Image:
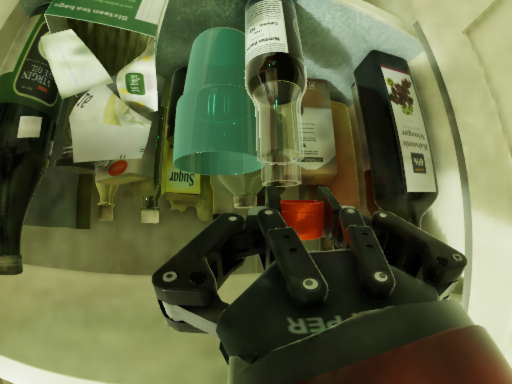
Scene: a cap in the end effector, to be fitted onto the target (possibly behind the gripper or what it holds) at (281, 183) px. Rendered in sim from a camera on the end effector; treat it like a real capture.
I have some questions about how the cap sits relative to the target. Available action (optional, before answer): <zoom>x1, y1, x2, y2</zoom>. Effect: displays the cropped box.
<zoom>240, 140, 380, 280</zoom>
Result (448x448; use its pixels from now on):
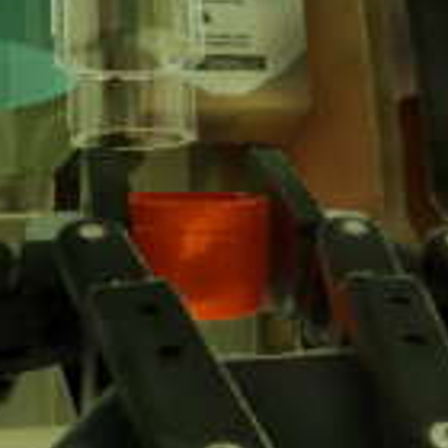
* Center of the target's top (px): (132, 140)
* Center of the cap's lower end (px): (191, 196)
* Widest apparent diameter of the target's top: 127 px
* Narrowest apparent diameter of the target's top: 22 px
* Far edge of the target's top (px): (135, 150)
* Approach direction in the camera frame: [-0.02, -0.99, 0.14]
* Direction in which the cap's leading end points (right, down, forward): [0.00, -1.00, -0.04]
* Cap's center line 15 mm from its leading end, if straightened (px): (193, 270)
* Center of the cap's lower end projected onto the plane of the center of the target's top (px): (188, 140)
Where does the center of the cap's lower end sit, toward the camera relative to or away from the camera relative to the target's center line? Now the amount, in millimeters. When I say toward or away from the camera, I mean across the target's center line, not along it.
Unclear from this view: probably between 10.0 mm toward and 5.0 mm away. I'd look again from closer, or from another side.
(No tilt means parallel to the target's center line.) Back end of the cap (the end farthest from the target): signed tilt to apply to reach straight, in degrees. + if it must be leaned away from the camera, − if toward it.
-10°
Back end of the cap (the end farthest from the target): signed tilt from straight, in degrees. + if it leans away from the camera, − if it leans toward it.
10°
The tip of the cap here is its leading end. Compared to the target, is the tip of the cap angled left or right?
Right.
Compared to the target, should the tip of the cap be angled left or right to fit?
Left.
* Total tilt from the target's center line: 10°
